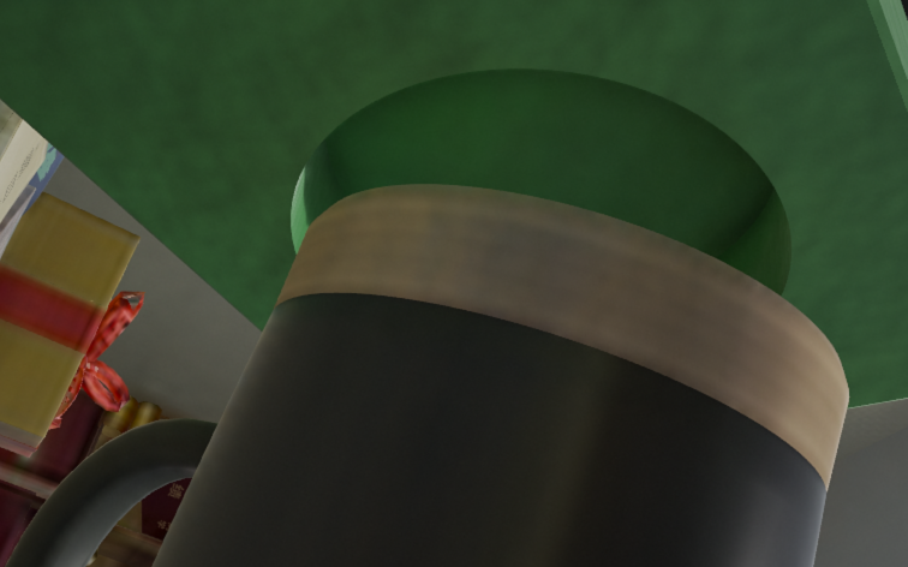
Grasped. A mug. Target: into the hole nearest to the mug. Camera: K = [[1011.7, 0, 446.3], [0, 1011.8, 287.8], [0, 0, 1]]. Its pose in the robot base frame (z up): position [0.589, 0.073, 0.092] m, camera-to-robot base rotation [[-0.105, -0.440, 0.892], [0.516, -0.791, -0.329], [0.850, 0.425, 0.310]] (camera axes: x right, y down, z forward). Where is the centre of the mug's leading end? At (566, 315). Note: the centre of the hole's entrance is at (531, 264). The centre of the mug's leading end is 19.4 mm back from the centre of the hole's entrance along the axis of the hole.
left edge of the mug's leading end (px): (321, 239)
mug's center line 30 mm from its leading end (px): (500, 516)
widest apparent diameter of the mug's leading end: 547 px
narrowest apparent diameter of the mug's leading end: 188 px
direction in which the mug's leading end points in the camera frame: [0.33, -0.89, 0.33]
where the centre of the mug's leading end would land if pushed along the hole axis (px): (576, 217)
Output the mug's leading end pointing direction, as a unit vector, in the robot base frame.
[0.64, 0.76, 0.01]
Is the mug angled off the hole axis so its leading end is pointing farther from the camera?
no
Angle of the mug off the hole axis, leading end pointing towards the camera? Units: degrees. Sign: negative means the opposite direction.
18
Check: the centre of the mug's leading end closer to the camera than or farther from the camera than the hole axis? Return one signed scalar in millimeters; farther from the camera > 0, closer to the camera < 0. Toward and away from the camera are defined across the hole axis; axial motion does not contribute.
-12
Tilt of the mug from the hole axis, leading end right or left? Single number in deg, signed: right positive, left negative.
11
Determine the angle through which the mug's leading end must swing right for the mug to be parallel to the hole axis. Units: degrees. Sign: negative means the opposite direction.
-11
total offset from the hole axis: 14 mm
